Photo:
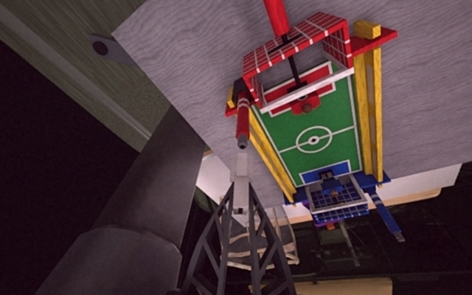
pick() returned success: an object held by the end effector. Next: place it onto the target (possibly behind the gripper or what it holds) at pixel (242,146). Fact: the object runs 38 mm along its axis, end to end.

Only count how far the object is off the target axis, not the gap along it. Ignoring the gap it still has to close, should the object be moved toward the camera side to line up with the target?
No
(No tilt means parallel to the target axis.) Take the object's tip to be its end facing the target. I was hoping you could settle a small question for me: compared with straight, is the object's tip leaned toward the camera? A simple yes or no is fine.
Yes
